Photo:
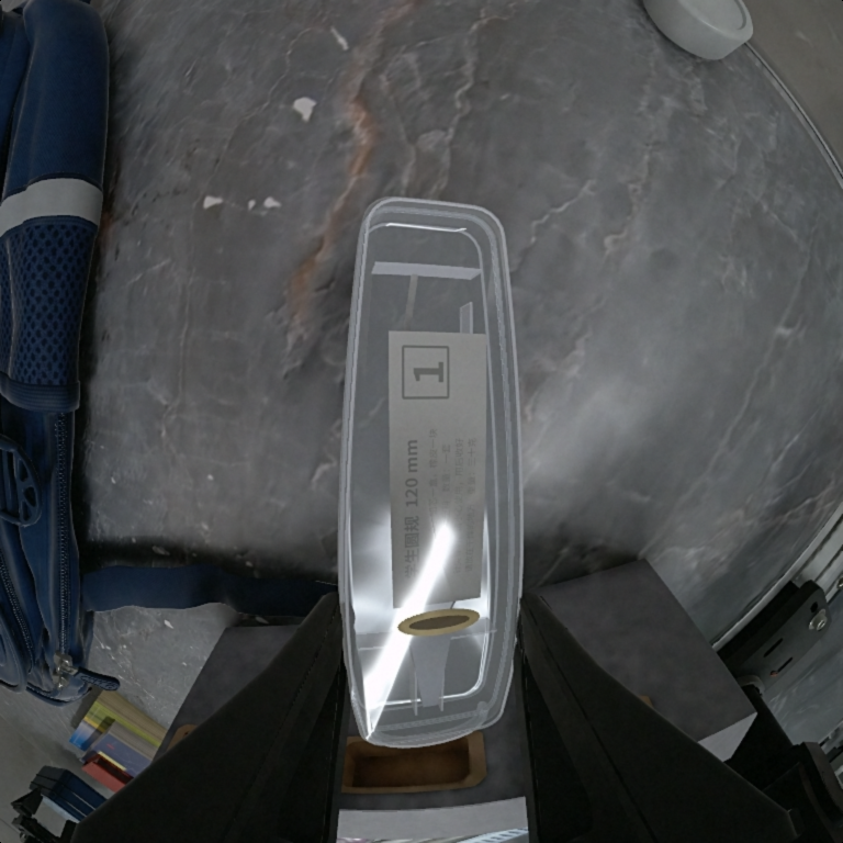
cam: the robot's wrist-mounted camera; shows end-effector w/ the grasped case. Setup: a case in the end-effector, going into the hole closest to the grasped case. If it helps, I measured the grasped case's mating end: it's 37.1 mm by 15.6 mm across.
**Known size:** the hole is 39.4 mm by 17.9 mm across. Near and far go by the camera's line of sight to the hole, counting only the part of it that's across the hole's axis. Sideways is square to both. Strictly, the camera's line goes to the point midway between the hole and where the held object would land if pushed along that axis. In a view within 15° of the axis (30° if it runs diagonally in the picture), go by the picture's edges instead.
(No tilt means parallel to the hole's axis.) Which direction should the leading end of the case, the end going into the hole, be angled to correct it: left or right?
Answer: right
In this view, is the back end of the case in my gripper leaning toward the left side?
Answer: No
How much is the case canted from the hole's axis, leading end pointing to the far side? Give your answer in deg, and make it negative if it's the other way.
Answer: -5
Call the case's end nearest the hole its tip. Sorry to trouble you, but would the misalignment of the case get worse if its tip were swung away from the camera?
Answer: No
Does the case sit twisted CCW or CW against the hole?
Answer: It sits twisted 15° CCW.
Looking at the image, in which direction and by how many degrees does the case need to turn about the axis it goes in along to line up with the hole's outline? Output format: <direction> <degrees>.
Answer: clockwise 15
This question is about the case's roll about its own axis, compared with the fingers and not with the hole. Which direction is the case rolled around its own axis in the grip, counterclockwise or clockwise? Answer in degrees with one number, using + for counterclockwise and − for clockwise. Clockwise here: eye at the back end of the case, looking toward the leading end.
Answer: 14
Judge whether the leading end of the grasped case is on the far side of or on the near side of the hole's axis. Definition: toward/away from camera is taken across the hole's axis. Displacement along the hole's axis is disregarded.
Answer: Far side
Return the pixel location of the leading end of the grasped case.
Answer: (428,742)
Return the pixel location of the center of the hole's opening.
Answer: (403,762)
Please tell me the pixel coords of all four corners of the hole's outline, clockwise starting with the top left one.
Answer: (345,741), (467,732), (471,780), (337,787)
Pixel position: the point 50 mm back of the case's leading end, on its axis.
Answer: (430,610)
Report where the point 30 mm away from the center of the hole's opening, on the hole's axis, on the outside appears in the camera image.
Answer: (373,711)
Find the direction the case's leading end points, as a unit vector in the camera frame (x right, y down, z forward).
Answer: [0.00, 1.00, 0.08]
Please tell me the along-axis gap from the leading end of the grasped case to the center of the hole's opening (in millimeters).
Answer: 2.7 mm
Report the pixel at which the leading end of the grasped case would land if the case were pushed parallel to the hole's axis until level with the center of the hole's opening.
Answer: (430,746)
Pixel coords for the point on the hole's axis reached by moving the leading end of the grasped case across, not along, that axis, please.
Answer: (400,758)
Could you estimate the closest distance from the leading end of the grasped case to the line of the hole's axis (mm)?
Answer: 9.8 mm
